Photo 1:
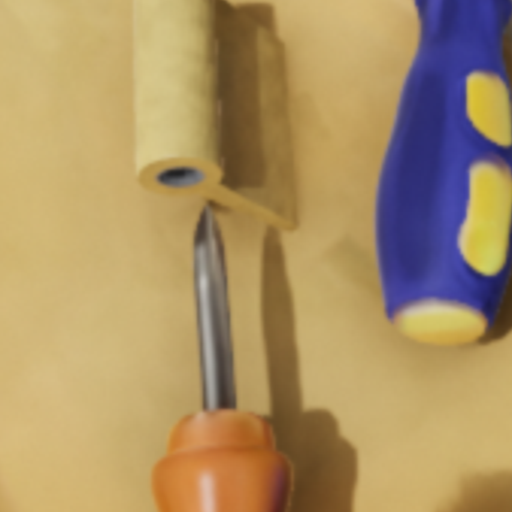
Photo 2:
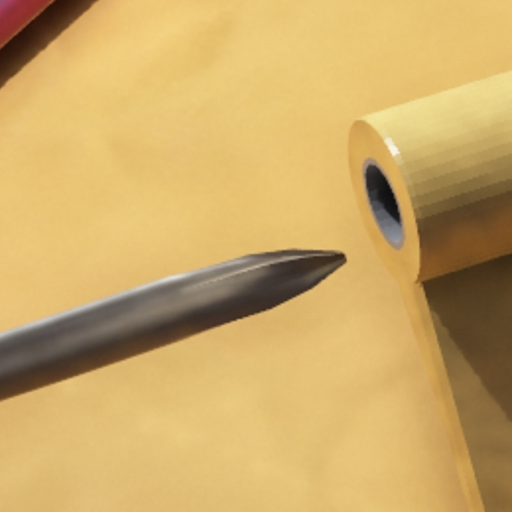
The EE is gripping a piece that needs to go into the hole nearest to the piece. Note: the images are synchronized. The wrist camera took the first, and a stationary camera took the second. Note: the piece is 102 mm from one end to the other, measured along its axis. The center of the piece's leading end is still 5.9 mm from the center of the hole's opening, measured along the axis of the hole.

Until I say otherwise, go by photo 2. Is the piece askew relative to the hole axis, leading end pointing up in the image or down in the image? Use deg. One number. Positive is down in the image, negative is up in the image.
0.6

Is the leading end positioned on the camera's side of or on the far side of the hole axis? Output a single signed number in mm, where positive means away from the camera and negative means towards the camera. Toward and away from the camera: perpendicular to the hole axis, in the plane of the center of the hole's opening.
-3.2

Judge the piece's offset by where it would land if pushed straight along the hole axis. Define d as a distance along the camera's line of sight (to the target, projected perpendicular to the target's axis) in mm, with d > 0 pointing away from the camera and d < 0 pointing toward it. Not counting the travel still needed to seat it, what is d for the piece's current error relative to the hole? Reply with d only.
-3.2

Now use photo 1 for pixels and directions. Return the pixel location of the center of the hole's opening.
(179, 177)

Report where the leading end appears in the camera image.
(207, 205)

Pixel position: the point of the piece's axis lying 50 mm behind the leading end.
(219, 483)

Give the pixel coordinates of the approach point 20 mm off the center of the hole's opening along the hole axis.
(183, 280)

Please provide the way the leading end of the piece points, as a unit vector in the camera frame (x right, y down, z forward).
[-0.06, -0.94, 0.35]

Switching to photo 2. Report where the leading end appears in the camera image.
(344, 256)

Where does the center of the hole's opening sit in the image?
(383, 202)

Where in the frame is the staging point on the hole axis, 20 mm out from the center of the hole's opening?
(175, 267)

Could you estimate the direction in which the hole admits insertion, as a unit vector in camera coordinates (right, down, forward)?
[0.93, -0.27, 0.23]

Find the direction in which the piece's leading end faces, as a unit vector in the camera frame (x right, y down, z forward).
[0.94, -0.26, 0.23]

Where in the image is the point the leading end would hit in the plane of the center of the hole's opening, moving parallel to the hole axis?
(405, 236)

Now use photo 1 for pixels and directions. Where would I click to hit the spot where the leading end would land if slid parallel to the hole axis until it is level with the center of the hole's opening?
(206, 176)
